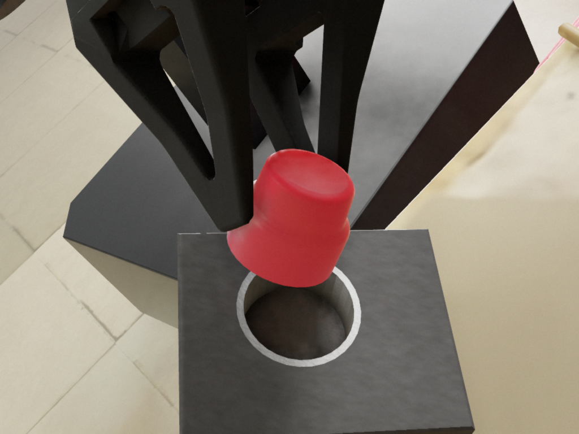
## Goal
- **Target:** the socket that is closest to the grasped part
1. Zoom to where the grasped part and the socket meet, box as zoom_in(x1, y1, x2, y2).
zoom_in(140, 154, 420, 434)
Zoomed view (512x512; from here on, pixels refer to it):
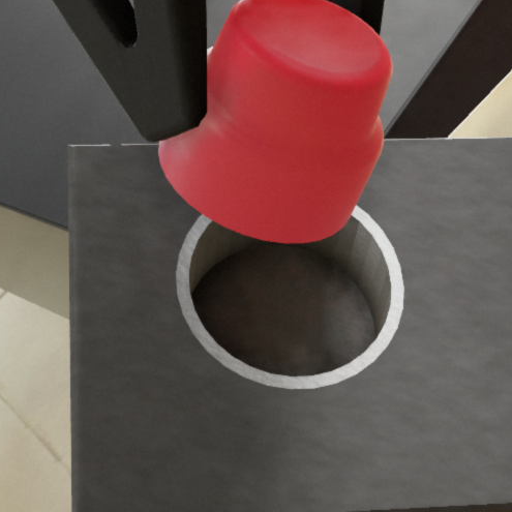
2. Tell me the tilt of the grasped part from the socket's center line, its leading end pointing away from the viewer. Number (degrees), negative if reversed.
-19
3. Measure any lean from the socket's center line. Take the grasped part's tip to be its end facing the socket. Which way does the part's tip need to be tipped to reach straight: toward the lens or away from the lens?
Away from the lens, by 19°.
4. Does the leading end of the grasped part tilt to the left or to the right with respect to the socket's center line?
Left
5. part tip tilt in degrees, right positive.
-11
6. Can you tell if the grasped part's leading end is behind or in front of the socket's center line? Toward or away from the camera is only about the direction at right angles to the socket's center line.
Behind
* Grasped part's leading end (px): [255, 176]
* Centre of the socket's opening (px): [290, 280]
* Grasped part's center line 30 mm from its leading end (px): [316, 31]
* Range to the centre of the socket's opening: 25.4 cm
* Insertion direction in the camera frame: [-0.10, 0.59, 0.80]
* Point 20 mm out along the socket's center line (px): [304, 218]
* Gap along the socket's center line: 18 mm
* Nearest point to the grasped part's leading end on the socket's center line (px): [302, 226]
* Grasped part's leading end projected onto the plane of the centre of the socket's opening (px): [247, 232]
